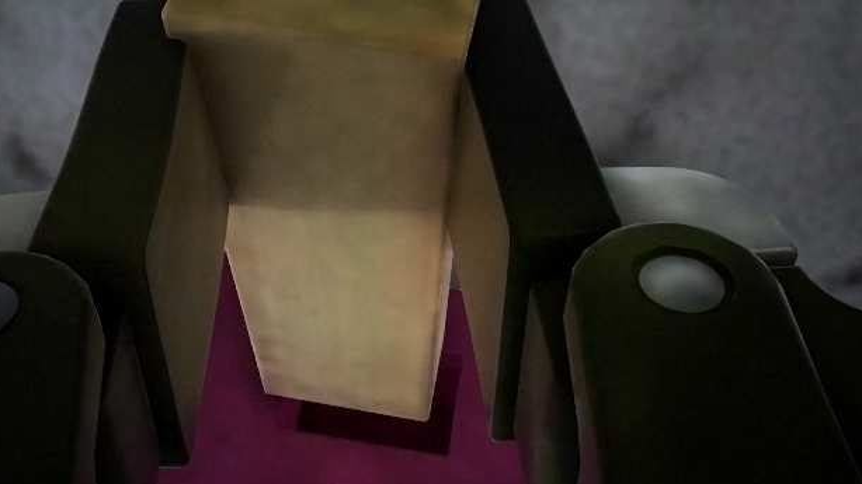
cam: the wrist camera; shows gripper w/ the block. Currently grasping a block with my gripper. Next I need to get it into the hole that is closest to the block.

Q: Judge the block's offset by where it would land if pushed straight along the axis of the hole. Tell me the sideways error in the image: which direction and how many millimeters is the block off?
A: Left, 2 mm

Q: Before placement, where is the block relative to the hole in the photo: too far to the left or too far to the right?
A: It's too far to the left.

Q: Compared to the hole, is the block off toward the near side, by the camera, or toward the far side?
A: Toward the far side, 3 mm.

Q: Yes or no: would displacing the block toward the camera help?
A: Yes

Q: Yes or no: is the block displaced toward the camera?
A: No

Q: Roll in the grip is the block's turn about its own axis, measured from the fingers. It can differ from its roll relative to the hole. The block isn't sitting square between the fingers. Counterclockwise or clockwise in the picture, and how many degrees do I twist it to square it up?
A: Counterclockwise, 15°

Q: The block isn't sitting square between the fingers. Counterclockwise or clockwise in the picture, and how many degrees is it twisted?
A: Clockwise, 15°
